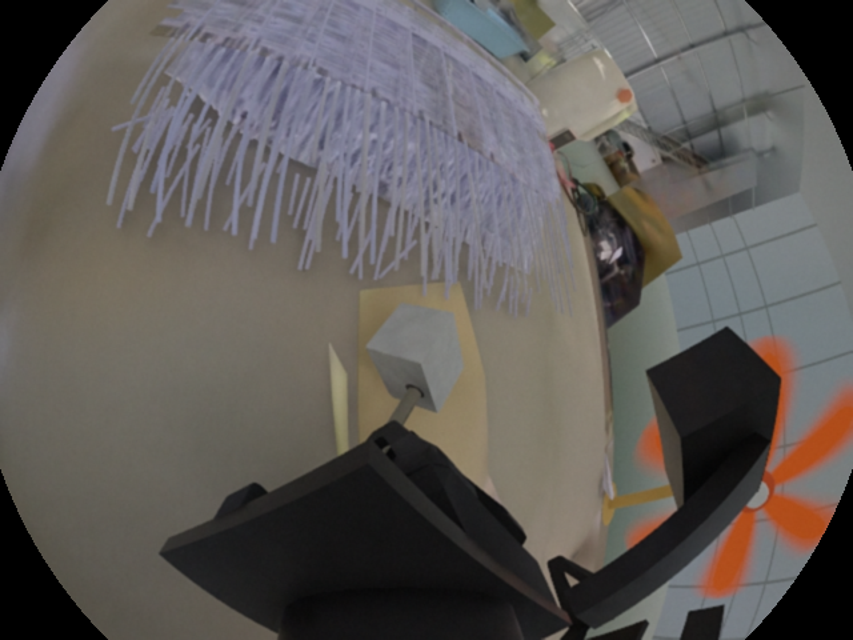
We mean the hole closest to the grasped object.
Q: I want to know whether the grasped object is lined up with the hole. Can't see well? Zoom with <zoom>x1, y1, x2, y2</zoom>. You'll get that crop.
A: <zoom>350, 340, 490, 480</zoom>
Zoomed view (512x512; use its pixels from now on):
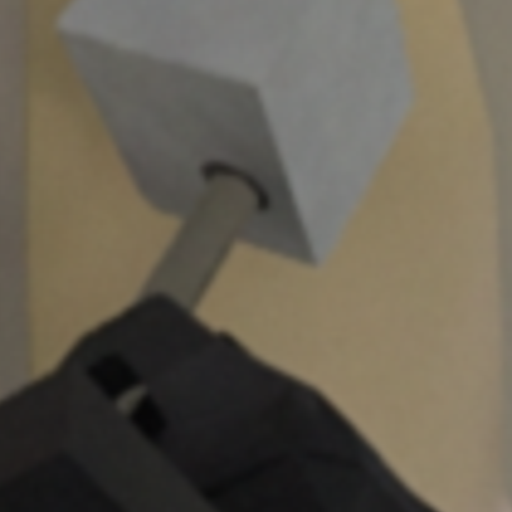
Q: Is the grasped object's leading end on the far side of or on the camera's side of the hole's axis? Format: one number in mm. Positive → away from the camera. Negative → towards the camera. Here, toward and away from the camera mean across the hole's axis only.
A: -7
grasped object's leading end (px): [235, 189]
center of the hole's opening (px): [235, 187]
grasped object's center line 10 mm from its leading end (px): [204, 240]
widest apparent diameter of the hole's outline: 67 px
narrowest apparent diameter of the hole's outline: 28 px
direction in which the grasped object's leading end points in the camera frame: [0.43, -0.61, 0.66]
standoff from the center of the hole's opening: 3 mm
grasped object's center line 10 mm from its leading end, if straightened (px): [202, 241]
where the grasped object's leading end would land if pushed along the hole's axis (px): [246, 172]
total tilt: 5°
